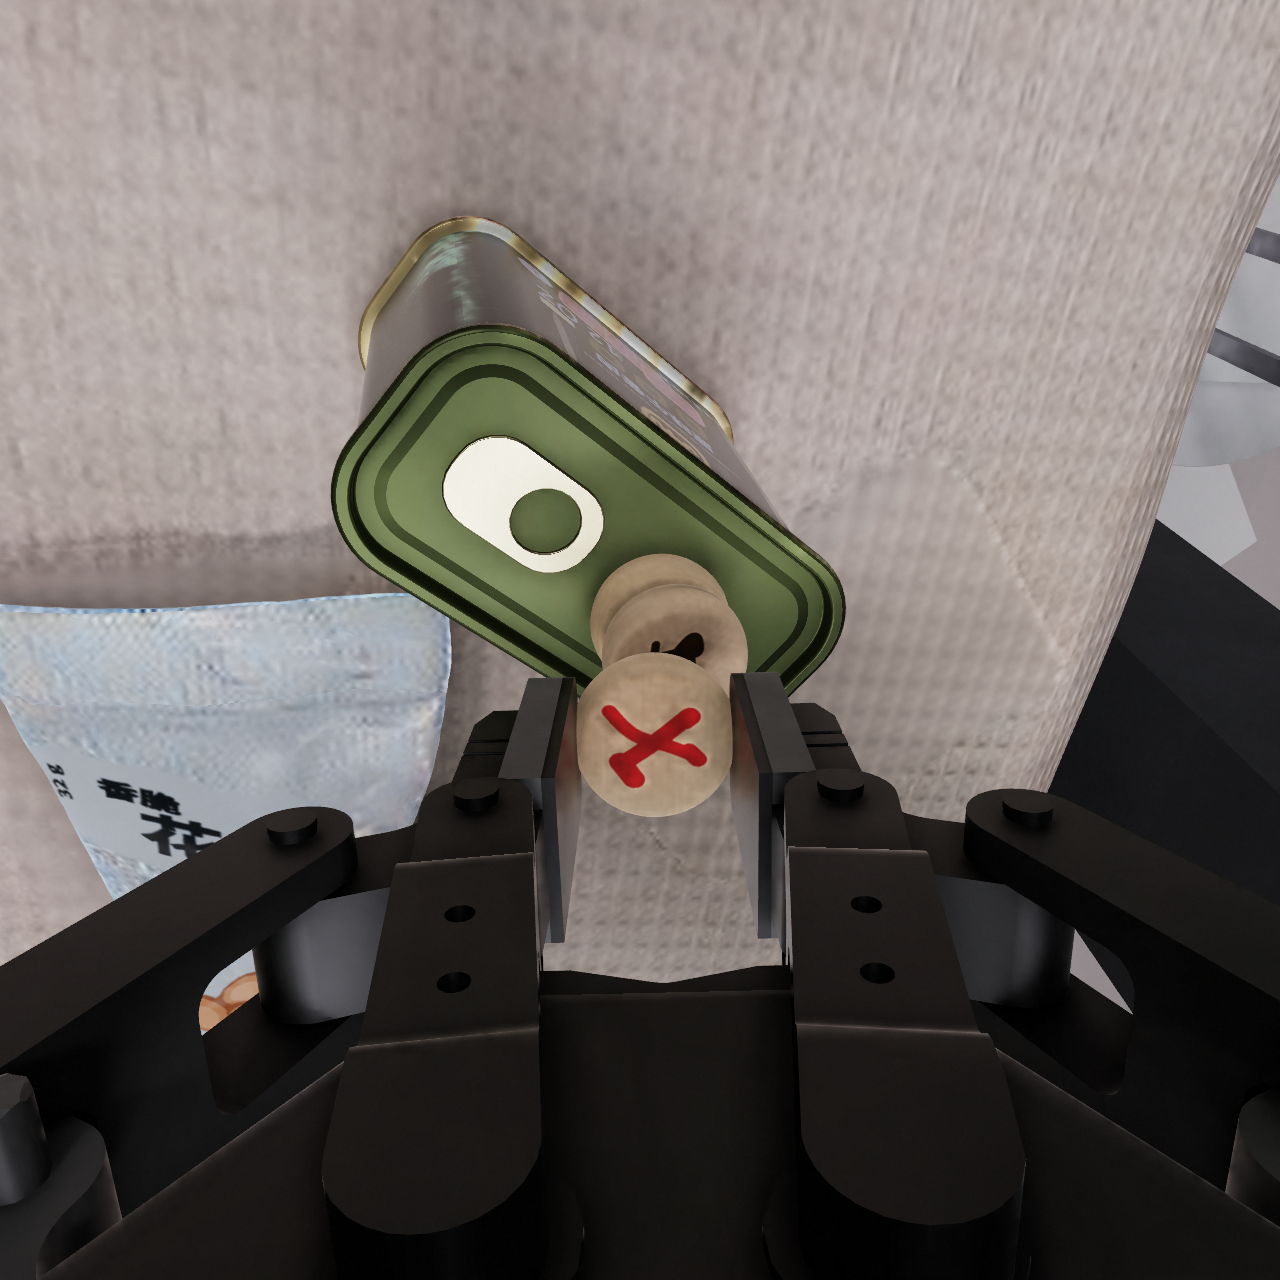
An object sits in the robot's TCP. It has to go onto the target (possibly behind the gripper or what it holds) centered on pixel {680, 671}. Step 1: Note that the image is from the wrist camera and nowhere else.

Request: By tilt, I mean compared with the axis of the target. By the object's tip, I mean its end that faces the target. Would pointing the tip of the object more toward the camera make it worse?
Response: No

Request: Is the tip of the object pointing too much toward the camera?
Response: No

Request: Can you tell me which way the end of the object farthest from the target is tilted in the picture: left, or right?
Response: Left

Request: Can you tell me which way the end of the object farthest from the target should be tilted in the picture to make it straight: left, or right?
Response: Right

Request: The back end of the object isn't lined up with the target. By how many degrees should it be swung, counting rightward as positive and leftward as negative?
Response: +5°

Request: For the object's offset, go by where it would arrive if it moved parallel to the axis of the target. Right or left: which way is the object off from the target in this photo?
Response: It's off to the left.

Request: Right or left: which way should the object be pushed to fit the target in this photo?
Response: It should be pushed to the right.

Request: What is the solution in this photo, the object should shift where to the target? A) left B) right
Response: B
